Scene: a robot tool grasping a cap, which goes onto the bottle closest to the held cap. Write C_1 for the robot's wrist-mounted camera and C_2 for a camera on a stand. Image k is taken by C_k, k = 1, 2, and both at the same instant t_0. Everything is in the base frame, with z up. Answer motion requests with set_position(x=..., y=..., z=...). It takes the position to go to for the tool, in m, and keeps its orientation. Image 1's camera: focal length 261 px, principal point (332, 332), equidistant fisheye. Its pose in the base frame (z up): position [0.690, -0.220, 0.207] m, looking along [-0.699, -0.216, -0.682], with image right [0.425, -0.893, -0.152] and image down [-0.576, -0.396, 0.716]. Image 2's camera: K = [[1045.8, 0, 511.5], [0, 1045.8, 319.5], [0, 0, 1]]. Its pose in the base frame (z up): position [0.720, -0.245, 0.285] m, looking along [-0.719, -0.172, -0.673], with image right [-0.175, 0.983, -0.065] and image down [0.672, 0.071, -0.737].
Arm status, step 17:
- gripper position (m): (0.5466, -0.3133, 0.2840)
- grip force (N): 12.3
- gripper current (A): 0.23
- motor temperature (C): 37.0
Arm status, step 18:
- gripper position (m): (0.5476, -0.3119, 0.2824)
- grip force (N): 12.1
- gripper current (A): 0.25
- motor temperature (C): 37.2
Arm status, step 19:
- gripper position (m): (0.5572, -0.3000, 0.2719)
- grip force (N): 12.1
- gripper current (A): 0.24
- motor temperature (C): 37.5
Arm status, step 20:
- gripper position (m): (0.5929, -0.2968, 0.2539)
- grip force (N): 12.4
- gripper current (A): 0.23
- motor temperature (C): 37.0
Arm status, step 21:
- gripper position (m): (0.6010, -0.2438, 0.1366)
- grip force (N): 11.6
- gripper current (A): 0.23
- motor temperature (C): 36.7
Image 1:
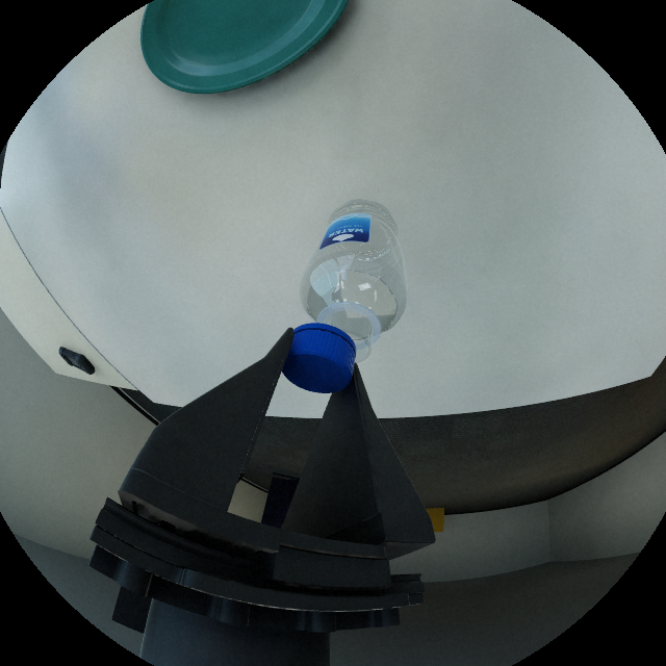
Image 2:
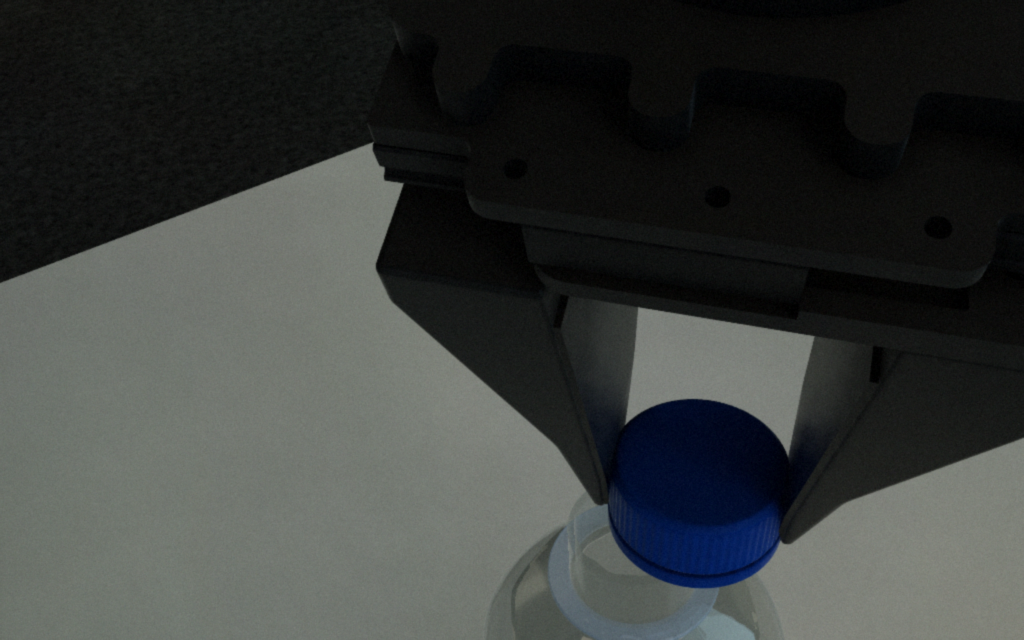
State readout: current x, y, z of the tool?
(0.6010, -0.2438, 0.1366)
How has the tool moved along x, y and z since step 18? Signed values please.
(0.0534, 0.0681, -0.1458)
